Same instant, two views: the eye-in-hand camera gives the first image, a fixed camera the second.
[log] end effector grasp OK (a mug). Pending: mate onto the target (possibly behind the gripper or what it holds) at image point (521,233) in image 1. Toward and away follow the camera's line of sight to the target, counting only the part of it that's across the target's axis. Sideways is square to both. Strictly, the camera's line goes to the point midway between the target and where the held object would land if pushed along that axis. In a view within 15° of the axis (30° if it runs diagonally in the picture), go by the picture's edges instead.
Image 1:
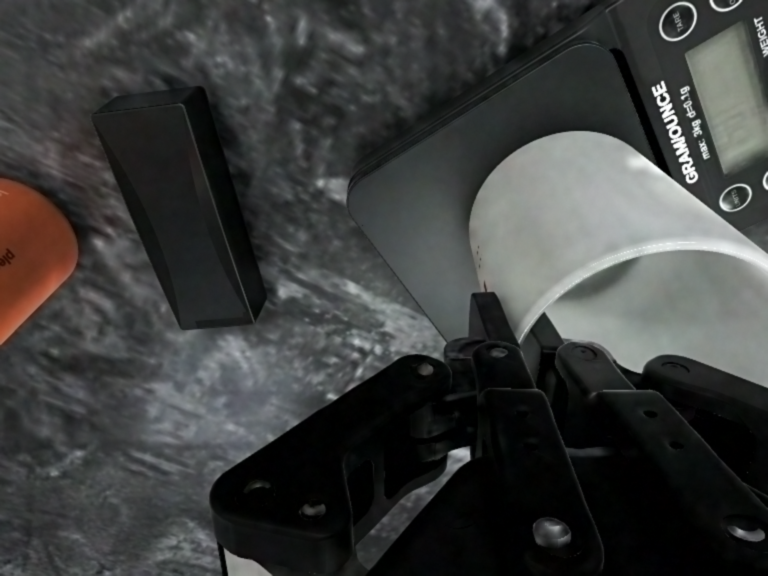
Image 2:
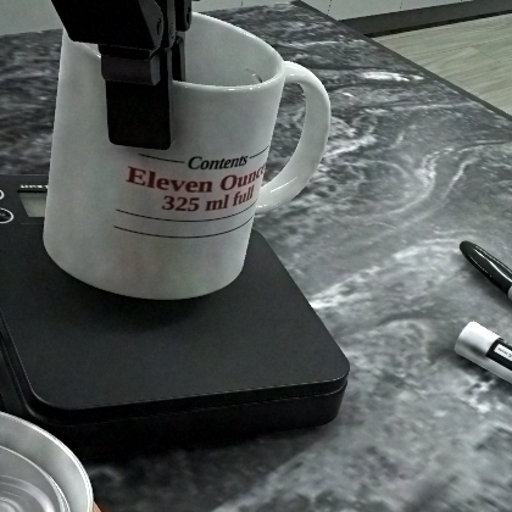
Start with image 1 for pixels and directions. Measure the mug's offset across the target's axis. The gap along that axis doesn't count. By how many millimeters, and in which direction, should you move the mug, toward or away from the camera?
5.8 mm away from the camera
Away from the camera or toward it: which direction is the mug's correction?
Away from the camera.
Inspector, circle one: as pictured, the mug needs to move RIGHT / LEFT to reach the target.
Left
